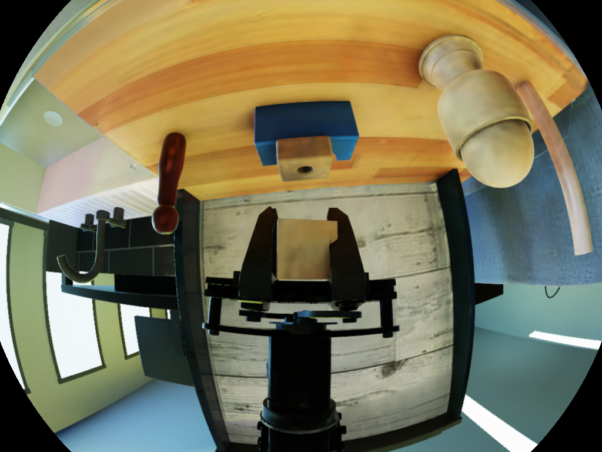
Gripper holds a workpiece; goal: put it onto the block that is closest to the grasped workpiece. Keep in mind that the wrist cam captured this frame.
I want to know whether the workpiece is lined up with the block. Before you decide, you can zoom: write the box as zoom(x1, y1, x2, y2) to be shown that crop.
zoom(220, 110, 400, 290)
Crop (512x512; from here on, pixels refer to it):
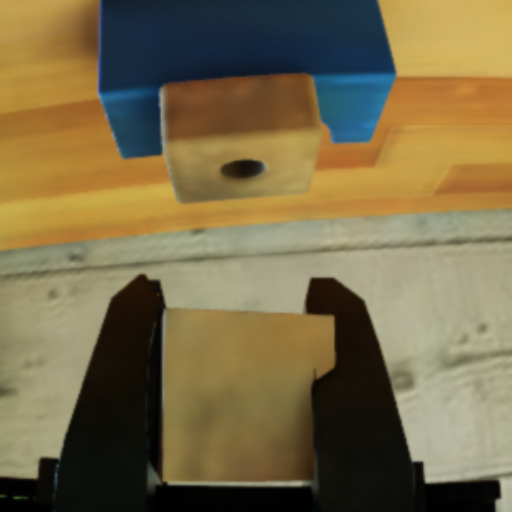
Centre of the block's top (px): (243, 172)
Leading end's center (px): (236, 325)
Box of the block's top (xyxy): [160, 132, 325, 207]
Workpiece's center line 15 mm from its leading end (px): (236, 404)
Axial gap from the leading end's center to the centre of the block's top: 31.2 mm
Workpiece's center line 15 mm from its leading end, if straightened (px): (243, 403)
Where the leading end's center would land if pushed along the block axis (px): (223, 178)
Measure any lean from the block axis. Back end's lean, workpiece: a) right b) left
b
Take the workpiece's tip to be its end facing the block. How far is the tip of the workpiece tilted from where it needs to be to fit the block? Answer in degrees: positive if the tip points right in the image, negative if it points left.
+5.5°
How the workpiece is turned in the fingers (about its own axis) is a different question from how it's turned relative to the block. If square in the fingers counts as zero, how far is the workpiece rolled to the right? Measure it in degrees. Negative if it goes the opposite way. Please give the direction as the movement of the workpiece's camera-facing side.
11.0
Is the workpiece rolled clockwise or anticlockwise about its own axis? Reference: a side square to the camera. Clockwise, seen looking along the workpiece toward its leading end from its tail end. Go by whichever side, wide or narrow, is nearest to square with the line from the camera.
Clockwise
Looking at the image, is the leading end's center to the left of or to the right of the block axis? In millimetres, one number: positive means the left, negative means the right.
4.2
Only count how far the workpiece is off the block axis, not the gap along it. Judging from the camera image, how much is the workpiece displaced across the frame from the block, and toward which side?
4.2 mm toward the left
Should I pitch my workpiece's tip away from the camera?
Yes.
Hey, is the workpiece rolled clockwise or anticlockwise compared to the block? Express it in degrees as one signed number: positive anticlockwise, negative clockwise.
-11.2
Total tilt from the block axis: 5.8°
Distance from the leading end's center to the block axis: 4.5 mm
